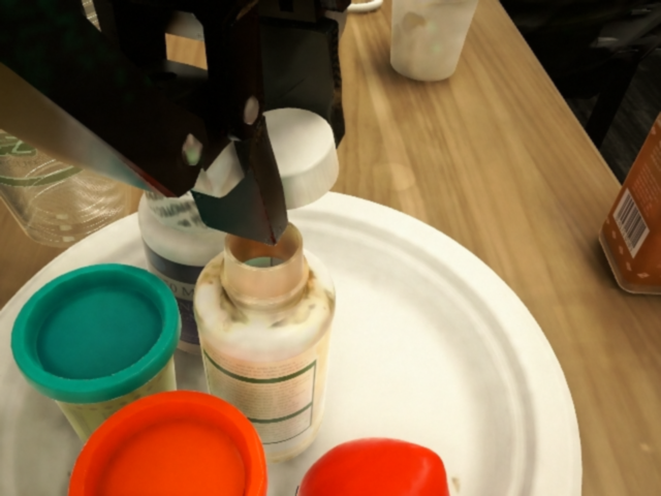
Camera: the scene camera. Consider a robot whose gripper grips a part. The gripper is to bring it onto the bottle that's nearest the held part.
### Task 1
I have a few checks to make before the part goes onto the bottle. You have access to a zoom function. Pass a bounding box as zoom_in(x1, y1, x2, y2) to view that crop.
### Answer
zoom_in(180, 70, 410, 300)
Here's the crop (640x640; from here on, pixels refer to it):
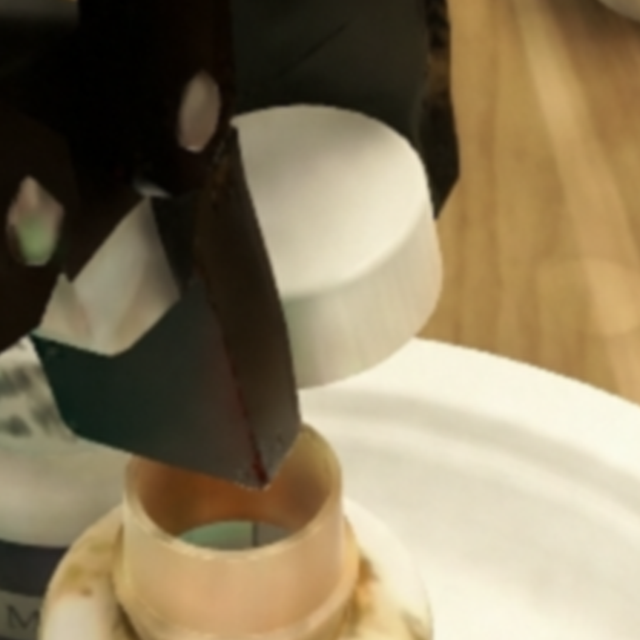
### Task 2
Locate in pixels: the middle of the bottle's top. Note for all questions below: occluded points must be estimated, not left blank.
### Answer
[233, 476]
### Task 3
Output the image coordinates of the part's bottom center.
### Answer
[299, 288]
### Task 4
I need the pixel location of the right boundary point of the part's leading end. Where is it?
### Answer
[443, 270]
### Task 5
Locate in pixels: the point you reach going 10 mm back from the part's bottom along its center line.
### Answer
[281, 206]
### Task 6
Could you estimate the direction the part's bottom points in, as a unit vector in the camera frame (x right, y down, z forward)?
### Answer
[0.11, 0.64, 0.76]
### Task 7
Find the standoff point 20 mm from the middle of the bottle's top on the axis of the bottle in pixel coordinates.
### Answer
[229, 318]
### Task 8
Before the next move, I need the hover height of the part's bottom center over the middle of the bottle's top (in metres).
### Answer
0.0175
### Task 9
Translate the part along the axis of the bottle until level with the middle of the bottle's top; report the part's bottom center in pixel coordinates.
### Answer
[297, 424]
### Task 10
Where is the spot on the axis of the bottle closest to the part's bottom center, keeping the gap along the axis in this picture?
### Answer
[230, 339]
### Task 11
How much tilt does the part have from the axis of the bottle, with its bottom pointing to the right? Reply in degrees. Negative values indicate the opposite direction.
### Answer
10
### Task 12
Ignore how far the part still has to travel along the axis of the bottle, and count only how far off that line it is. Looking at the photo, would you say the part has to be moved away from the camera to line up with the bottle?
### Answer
No
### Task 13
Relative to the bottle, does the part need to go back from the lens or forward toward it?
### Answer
Forward toward the lens, 7.4 mm.
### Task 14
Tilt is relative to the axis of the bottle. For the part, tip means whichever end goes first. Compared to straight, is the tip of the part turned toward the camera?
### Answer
No
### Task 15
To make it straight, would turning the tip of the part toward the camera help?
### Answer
Yes
